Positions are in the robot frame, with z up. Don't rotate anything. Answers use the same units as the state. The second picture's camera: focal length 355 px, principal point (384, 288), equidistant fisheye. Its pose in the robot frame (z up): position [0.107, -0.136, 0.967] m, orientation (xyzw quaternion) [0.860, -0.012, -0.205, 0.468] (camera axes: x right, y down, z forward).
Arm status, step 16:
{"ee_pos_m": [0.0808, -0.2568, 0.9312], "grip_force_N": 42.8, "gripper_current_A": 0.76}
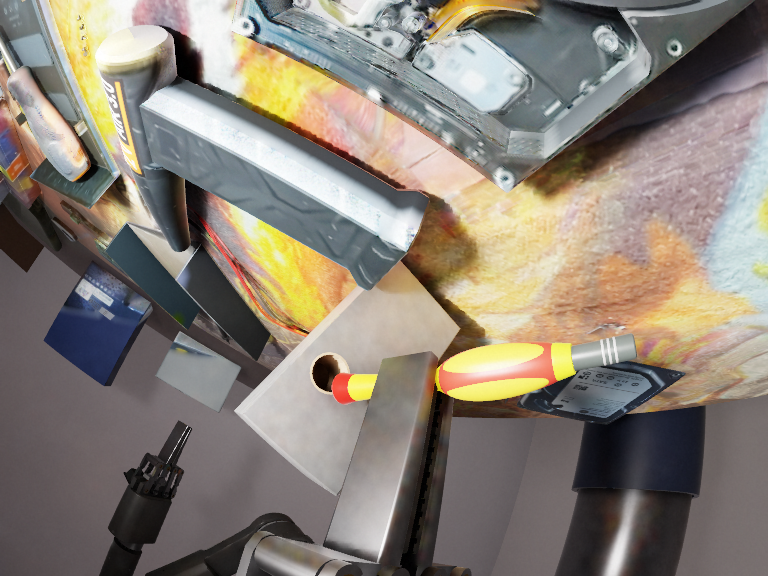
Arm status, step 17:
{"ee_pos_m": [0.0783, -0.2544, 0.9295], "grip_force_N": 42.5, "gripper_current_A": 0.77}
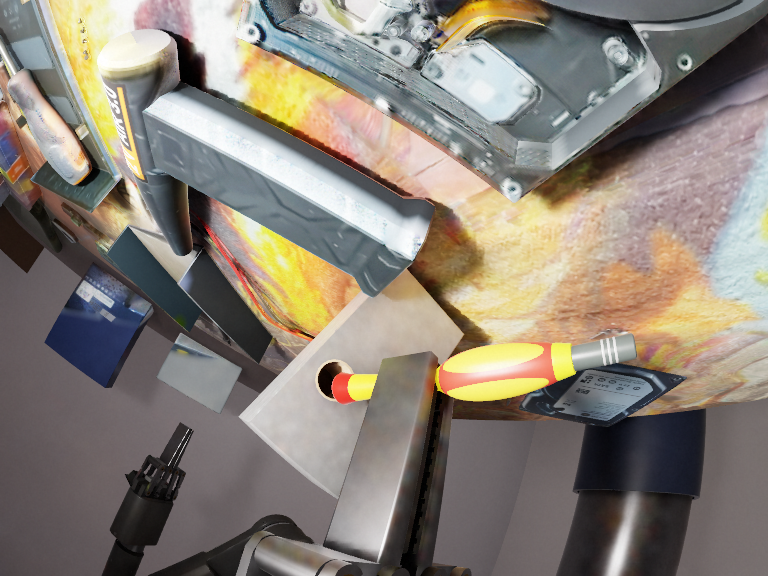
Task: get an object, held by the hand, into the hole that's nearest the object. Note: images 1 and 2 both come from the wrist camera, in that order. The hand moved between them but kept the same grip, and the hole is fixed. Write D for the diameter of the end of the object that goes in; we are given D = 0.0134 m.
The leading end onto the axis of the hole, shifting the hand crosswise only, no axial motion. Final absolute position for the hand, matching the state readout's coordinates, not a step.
[0.0771, -0.2532, 0.9260]

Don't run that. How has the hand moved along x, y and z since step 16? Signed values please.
[-0.0025, 0.0024, -0.0017]
